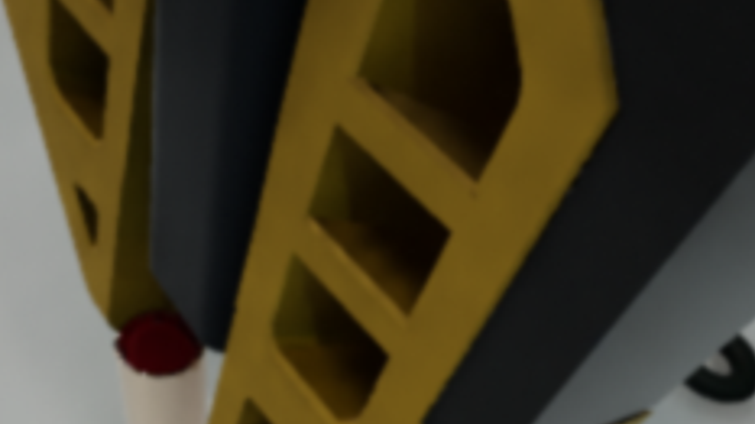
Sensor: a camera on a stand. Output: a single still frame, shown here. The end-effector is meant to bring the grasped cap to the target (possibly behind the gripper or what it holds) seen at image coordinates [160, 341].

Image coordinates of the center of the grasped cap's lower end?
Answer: (244, 282)
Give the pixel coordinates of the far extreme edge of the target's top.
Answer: (161, 306)
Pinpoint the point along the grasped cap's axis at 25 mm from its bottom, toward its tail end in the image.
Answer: (279, 55)
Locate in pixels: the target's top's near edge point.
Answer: (160, 377)
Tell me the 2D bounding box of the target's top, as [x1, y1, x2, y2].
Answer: [113, 307, 206, 377]
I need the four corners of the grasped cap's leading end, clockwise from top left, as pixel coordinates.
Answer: (138, 253), (270, 215), (348, 310), (214, 362)
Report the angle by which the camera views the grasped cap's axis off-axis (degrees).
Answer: 44°
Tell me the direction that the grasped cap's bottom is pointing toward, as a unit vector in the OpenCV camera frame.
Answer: [-0.26, 0.62, 0.74]
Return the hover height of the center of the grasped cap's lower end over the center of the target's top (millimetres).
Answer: 8.6 mm
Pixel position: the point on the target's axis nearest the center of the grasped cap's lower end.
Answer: (156, 286)
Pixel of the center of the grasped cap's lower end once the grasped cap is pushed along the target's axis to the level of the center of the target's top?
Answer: (242, 336)
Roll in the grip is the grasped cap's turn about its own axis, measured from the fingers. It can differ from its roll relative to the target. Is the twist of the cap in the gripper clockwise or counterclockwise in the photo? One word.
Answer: clockwise
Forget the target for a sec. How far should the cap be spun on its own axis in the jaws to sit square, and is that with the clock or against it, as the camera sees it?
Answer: 3 degrees against the clock
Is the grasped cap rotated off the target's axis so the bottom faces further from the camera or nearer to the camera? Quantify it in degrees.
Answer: nearer, 1°
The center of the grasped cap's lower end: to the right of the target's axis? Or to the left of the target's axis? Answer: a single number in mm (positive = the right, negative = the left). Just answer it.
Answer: 8.3
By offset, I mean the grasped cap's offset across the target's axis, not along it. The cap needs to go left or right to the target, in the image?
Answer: Left
